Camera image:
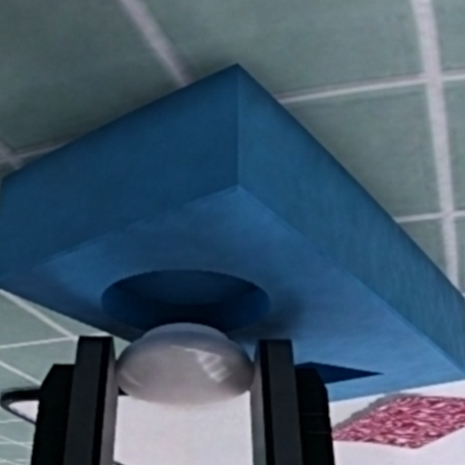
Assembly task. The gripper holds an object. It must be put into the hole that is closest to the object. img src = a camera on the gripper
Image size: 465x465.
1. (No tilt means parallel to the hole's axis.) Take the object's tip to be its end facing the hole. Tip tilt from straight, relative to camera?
9.0° away from the camera.
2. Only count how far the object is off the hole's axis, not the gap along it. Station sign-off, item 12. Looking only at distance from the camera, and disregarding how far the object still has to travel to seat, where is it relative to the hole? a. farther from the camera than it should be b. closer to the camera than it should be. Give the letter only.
a
